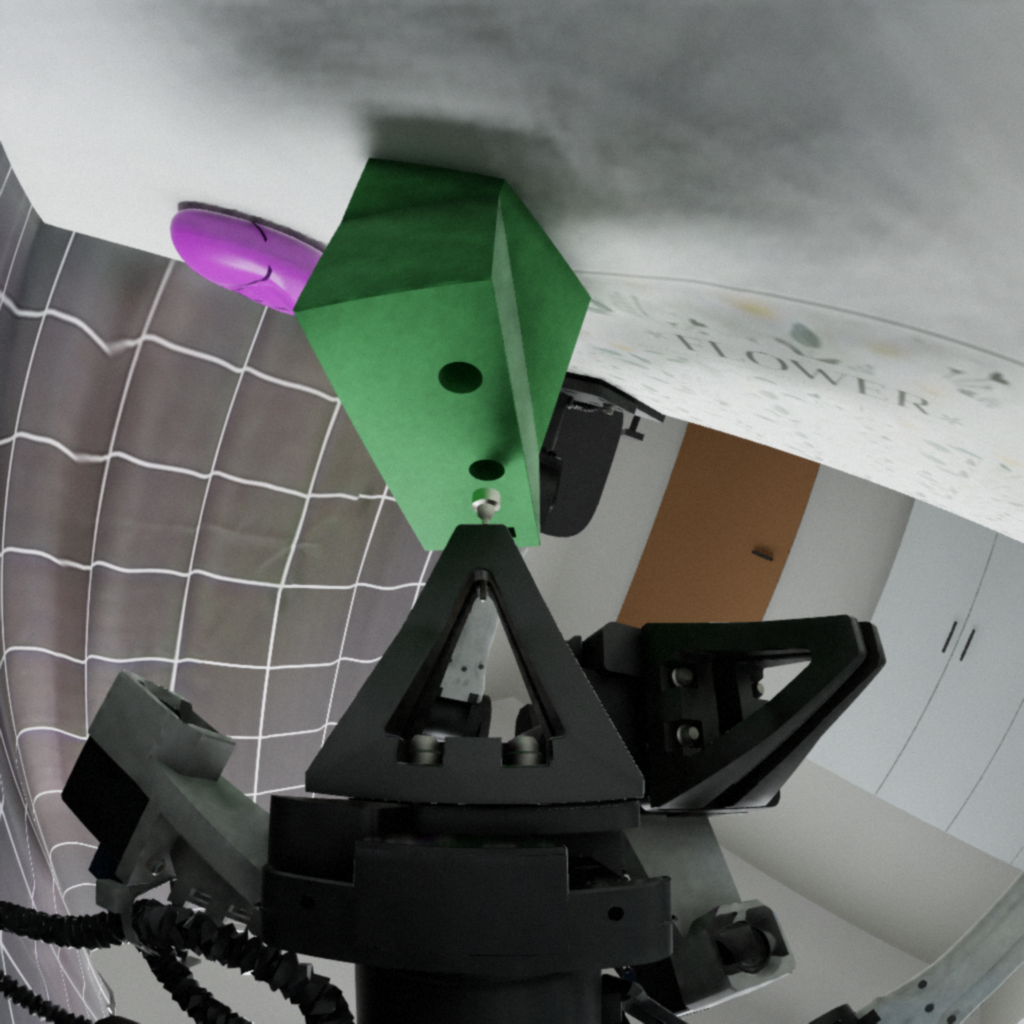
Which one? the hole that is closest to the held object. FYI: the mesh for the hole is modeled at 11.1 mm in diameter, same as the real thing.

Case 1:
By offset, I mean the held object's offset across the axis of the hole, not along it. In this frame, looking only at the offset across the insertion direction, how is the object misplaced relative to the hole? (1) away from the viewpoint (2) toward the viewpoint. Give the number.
1

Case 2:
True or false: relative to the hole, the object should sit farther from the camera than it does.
False

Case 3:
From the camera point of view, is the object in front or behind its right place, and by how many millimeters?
Behind, 1.6 mm
